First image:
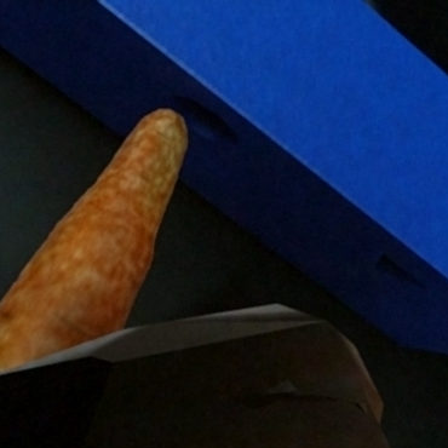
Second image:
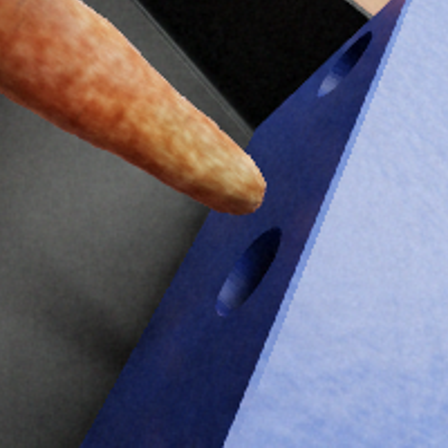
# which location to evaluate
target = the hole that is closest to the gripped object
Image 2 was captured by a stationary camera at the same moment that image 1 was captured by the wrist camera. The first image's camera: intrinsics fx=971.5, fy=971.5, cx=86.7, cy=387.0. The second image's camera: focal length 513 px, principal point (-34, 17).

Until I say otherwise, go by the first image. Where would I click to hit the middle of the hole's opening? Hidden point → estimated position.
(202, 120)
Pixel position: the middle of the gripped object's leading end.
(175, 111)
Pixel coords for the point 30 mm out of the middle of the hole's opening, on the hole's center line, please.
(103, 274)
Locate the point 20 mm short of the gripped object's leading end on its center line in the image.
(117, 222)
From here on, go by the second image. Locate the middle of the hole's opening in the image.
(247, 270)
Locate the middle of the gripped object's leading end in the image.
(261, 204)
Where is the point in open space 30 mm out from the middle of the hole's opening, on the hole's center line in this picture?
(55, 126)
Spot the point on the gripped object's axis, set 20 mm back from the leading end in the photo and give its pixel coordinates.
(125, 110)
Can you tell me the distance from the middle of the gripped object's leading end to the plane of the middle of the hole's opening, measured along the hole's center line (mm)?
3 mm
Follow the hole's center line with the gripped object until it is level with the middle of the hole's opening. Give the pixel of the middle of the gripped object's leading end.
(286, 221)
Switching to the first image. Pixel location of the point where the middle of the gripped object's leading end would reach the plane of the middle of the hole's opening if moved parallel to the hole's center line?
(186, 94)
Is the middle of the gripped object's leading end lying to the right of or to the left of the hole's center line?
Left
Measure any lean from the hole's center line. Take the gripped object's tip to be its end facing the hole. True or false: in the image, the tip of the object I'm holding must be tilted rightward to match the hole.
True
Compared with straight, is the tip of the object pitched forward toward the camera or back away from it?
The tip is pitched back away from the camera.
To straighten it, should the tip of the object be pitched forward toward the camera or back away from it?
The tip should be pitched forward toward the camera.
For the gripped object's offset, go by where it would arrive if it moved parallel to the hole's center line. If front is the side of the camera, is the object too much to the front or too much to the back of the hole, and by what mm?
Too much to the front, 7 mm.
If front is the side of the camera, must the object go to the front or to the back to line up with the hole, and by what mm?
To the back, 7 mm.
